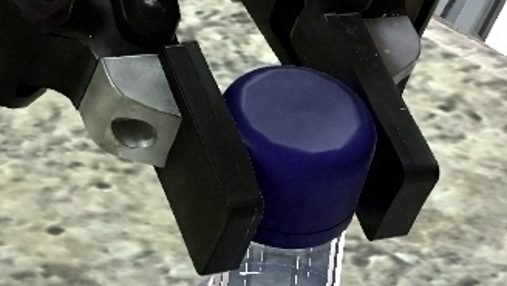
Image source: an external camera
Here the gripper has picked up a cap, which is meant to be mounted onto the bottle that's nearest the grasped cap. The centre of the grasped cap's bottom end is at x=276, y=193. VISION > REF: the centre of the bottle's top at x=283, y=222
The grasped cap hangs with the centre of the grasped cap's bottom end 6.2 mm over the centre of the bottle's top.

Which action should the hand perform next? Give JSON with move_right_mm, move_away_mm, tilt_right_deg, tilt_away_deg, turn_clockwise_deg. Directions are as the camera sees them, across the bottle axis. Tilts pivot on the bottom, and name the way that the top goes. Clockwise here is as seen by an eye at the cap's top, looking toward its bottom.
{"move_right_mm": 1.8, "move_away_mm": 0.4, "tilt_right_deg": -8, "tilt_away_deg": 14, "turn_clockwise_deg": 0}
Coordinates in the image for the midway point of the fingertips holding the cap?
x=321, y=227
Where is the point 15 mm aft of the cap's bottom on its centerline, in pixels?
x=294, y=133
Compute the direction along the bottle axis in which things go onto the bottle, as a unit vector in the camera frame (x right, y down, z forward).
[-0.09, 0.89, 0.45]
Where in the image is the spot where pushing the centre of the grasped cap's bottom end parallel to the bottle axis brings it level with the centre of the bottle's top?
x=273, y=222
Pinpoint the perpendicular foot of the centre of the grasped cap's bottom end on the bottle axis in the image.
x=286, y=193
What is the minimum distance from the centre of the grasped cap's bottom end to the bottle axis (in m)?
0.002
